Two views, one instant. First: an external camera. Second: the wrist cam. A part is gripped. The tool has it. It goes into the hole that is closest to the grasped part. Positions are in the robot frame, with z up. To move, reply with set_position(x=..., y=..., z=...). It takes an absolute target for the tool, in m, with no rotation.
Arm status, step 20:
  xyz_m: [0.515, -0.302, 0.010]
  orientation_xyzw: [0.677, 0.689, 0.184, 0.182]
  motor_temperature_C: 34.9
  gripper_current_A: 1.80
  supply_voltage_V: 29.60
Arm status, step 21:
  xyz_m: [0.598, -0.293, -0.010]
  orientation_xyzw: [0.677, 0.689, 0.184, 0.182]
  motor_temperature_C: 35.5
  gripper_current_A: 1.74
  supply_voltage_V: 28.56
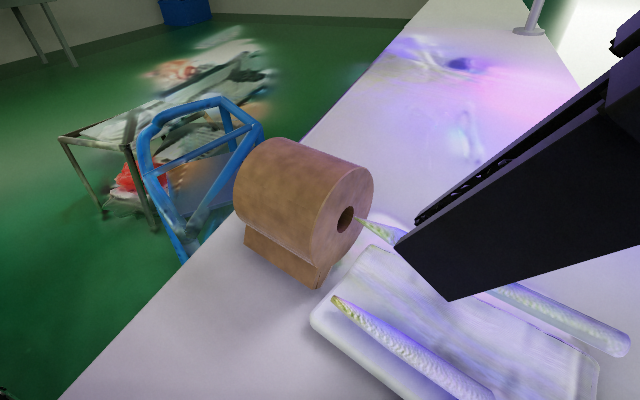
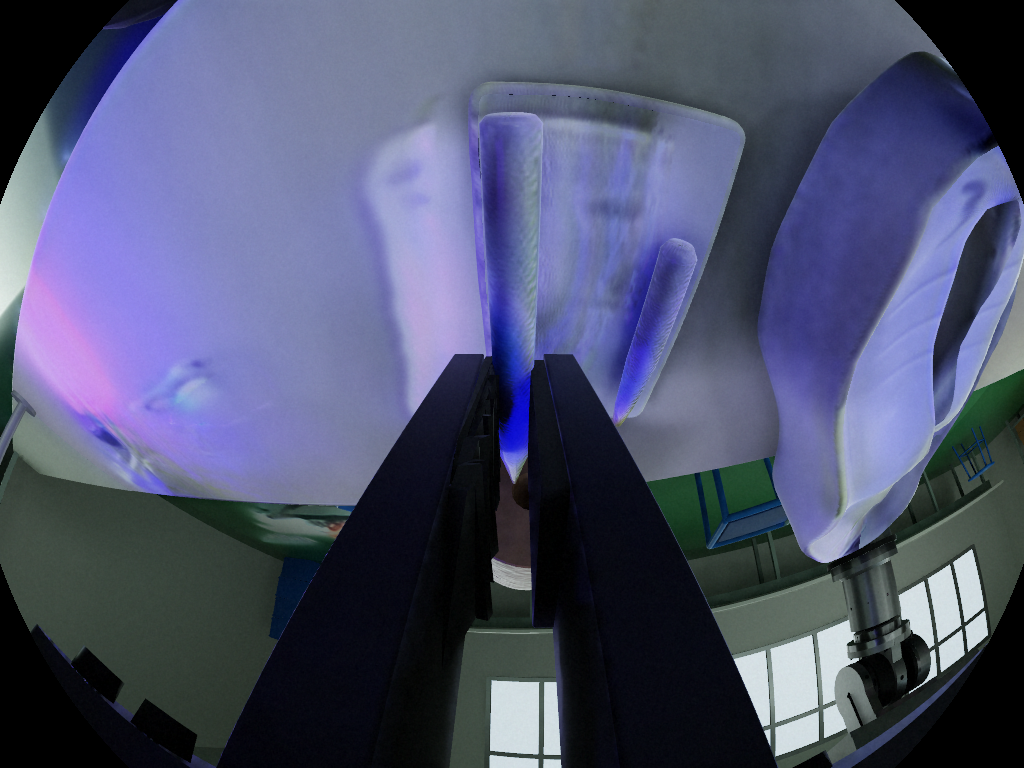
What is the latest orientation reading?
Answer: [0.677, 0.689, 0.184, 0.182]
